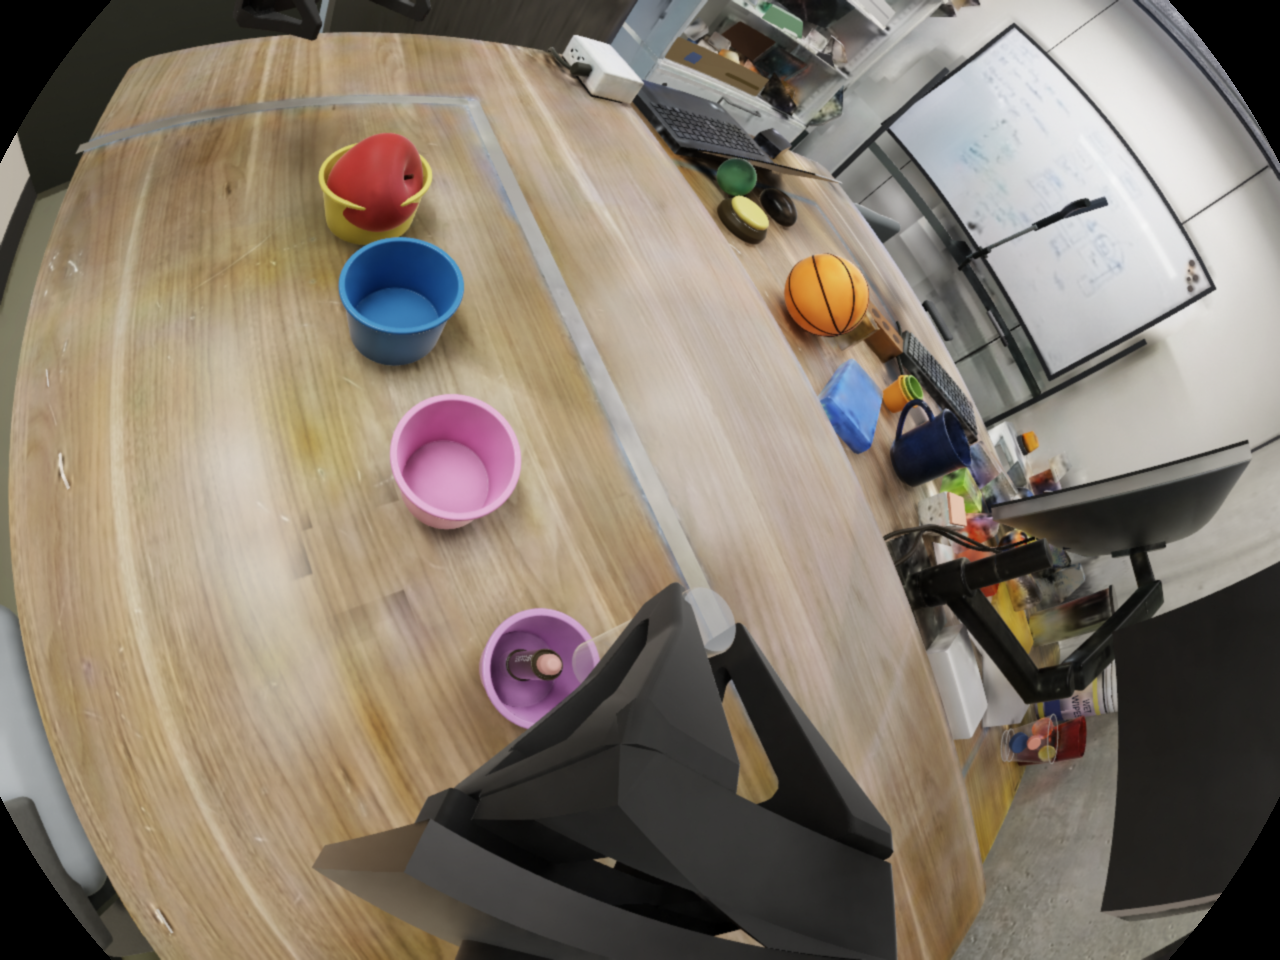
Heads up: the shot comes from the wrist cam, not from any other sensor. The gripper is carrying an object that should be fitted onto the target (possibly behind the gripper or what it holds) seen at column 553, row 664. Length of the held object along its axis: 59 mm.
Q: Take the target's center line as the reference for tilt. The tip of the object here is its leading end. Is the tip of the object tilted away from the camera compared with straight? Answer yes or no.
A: no
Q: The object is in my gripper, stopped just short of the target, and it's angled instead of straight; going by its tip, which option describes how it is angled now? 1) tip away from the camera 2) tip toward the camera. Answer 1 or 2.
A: 2
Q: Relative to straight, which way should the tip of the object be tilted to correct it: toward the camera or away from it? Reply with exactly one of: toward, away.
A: away
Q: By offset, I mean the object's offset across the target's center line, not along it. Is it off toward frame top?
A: No
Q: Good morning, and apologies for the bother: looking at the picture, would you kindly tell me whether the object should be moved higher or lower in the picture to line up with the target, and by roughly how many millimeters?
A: Higher, by 1 mm
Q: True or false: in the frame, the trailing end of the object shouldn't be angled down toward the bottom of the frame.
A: False
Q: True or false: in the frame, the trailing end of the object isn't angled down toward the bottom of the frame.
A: True
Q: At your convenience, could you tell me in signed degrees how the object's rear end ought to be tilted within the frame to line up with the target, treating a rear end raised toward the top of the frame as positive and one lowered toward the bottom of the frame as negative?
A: -10°
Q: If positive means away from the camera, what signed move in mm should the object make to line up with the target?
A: +3 mm
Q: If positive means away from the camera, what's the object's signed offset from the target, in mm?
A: -3 mm
